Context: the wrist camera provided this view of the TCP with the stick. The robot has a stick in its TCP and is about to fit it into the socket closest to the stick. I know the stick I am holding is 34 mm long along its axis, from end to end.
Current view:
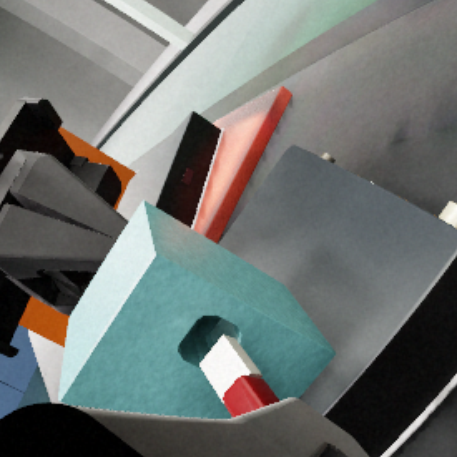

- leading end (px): [216, 351]
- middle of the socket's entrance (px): [210, 343]
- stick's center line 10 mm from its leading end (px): [242, 388]
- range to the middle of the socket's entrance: 9.3 cm
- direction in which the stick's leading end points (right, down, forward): [-0.43, -0.53, 0.73]
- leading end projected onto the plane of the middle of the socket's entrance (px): [212, 339]
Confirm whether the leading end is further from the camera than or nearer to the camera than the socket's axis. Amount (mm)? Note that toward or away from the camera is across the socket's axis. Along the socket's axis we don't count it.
nearer, 1 mm
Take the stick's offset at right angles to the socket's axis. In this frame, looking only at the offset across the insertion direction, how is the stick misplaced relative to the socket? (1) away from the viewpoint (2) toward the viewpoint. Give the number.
2
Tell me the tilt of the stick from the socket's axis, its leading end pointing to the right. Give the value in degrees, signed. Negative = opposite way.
-11
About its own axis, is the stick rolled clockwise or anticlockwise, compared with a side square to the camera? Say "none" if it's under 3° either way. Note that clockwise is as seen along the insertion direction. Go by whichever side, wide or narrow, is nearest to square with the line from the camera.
anticlockwise
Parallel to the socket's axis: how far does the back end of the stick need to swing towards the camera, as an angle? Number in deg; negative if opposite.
16
